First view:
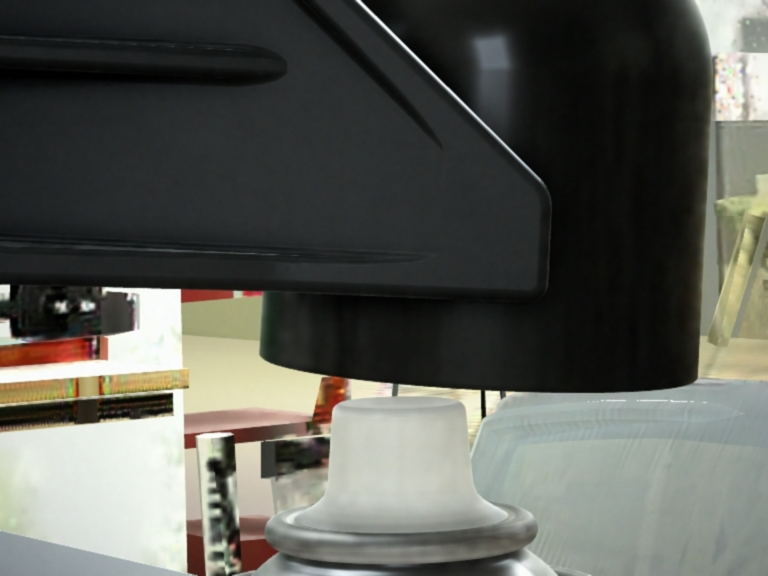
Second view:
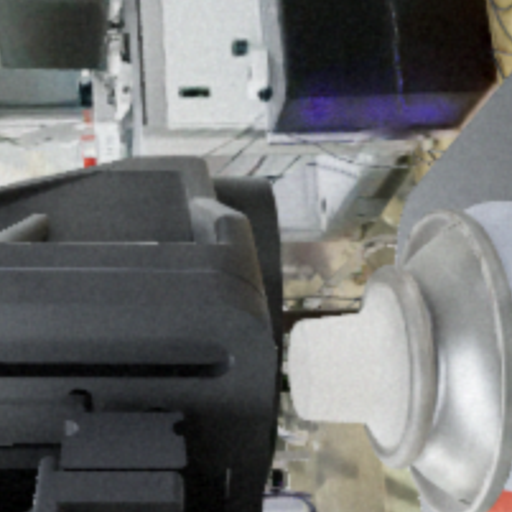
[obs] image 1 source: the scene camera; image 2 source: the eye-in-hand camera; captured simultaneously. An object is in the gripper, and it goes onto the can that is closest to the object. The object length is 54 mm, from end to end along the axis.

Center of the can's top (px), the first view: x=397, y=401
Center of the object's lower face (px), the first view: x=477, y=365
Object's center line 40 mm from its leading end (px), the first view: x=495, y=29
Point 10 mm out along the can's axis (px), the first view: x=396, y=318
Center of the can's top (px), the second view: x=297, y=371
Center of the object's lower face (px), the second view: x=261, y=333
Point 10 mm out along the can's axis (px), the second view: x=235, y=373
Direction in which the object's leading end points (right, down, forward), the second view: [1.00, 0.01, 0.02]
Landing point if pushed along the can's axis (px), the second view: x=286, y=332
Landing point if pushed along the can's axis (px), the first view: x=478, y=402
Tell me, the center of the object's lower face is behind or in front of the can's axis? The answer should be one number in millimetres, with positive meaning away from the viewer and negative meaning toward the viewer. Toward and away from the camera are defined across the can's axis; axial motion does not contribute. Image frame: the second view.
7.5
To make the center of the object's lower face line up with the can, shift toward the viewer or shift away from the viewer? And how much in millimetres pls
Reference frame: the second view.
Toward, 7.5 mm
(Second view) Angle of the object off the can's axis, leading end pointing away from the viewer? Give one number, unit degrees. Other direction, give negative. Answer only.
-3
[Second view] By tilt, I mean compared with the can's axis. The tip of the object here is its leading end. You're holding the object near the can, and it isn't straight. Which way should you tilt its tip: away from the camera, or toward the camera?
away
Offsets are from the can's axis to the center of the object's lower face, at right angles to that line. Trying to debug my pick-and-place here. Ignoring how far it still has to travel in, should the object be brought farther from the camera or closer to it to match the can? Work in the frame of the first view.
Farther
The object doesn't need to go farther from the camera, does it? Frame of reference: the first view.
Yes, it does.
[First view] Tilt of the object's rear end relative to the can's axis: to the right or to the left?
Right
